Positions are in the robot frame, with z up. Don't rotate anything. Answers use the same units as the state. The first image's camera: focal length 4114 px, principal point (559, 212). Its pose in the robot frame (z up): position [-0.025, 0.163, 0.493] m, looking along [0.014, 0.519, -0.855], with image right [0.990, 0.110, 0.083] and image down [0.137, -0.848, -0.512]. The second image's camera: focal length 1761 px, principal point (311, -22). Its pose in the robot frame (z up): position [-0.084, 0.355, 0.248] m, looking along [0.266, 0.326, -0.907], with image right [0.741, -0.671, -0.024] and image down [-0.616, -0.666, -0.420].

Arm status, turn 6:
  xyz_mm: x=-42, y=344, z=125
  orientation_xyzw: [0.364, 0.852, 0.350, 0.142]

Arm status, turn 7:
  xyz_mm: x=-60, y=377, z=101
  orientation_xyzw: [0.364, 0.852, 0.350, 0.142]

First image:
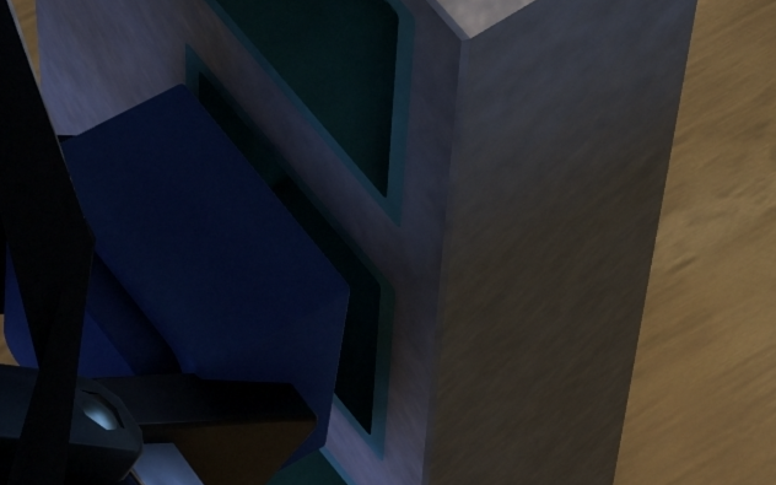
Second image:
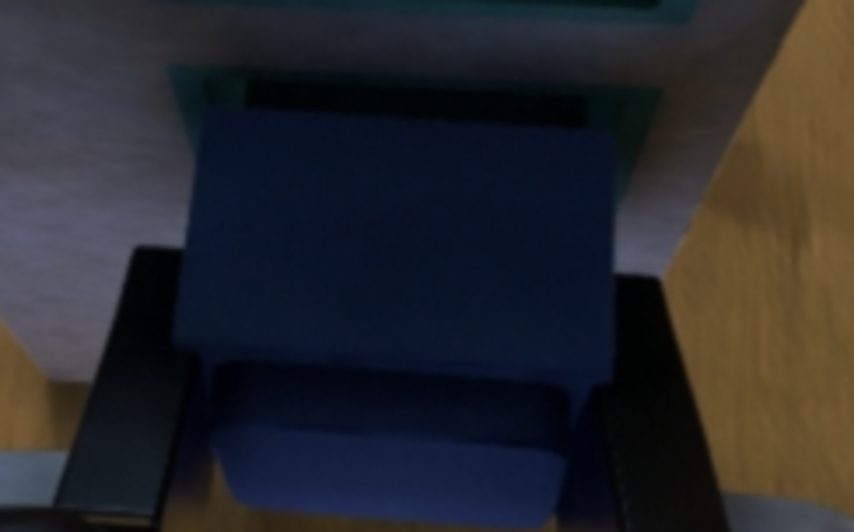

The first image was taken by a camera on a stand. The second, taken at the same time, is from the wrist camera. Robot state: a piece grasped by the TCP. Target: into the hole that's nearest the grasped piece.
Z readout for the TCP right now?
101 mm

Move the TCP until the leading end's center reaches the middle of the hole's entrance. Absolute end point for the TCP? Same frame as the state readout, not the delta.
x=-57, y=380, z=99

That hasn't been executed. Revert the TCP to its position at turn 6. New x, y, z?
x=-42, y=344, z=125
